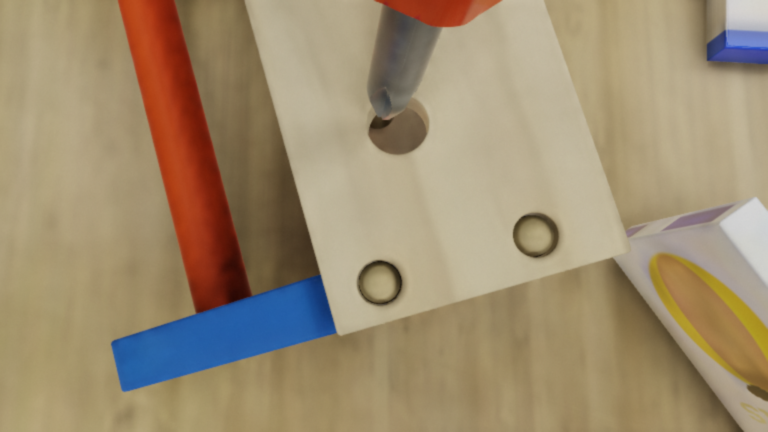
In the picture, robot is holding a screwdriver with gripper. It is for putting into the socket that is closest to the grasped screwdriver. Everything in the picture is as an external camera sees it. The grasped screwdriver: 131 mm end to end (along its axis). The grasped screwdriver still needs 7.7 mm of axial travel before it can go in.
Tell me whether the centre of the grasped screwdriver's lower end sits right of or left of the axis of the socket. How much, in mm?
2.8 mm left
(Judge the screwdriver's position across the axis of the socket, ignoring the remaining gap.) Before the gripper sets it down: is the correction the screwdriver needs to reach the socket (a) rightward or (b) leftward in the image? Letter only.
a
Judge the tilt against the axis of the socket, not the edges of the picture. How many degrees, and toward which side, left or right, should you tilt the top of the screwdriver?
9 degrees, left
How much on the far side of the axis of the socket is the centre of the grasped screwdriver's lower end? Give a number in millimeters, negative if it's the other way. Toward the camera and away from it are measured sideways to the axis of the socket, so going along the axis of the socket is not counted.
0.6
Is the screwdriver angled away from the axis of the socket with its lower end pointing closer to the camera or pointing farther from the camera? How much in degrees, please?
6 degrees closer
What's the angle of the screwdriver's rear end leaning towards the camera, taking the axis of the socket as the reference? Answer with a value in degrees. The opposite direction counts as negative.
-6
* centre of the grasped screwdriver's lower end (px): (384, 111)
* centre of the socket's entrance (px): (397, 123)
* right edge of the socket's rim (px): (428, 122)
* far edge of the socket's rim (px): (396, 93)
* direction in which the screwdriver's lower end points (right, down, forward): [-0.12, 0.23, 0.97]
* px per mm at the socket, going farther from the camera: 4.1
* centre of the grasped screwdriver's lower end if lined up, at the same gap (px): (397, 113)
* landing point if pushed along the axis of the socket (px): (385, 121)
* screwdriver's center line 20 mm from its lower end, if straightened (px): (382, 78)
